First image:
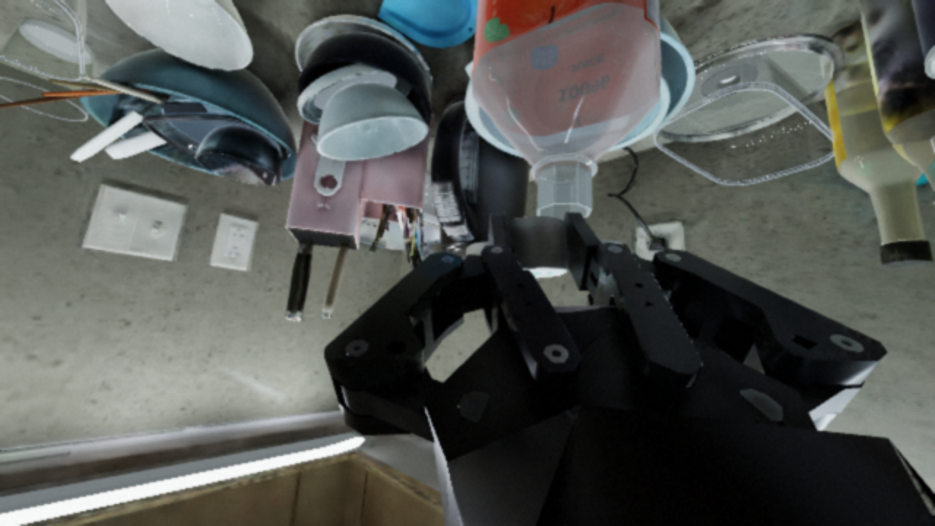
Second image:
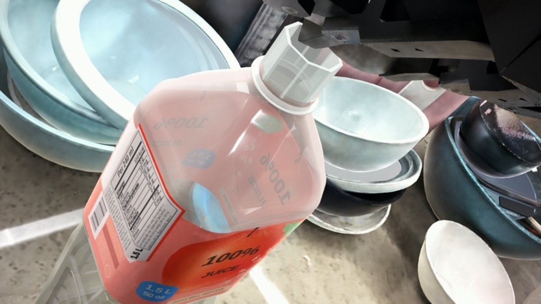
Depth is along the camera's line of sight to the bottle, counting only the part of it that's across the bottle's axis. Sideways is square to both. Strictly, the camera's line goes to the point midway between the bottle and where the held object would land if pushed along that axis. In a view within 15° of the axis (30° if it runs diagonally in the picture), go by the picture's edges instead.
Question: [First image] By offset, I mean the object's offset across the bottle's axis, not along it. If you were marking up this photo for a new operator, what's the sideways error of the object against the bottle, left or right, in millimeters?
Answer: Left, 14.6 mm
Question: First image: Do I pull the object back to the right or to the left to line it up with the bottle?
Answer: right
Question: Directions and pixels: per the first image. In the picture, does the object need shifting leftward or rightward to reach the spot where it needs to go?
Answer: It needs shifting rightward.
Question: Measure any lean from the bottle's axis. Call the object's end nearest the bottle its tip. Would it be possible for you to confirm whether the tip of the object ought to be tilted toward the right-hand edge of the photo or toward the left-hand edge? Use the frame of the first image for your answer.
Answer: It ought to be tilted toward the right-hand edge.
